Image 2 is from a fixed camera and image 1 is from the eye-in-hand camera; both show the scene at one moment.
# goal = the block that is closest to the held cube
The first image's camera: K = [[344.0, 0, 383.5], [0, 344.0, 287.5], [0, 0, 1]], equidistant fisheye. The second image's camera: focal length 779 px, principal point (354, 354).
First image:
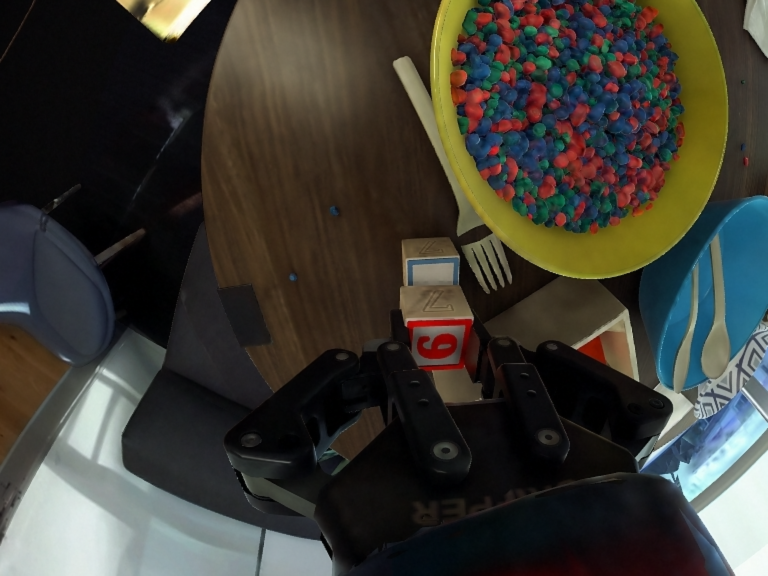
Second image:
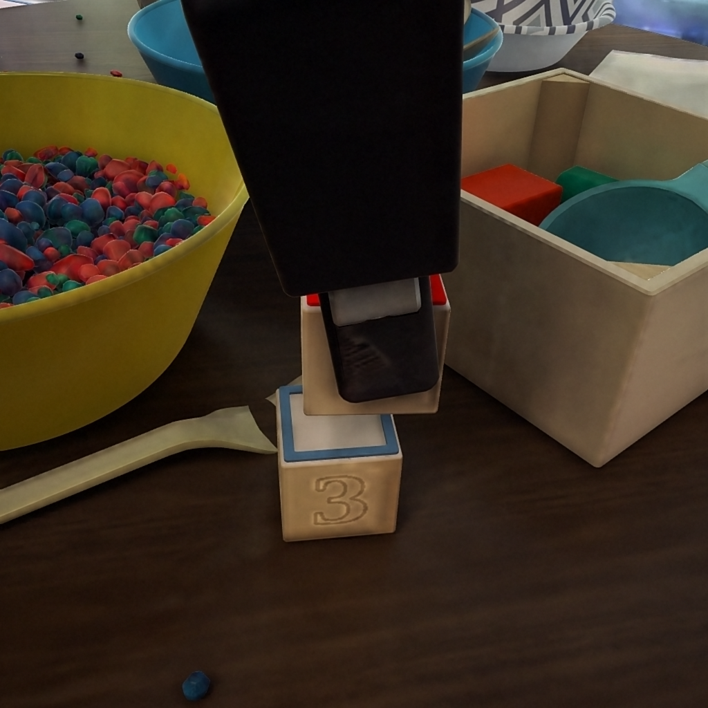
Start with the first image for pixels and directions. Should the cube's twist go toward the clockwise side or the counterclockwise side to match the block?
counterclockwise
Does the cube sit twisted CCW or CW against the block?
It sits twisted 3° CW.
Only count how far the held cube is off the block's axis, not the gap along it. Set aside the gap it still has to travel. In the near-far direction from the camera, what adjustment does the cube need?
Move it nearer the camera.
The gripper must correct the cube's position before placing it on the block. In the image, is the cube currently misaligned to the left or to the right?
To the left
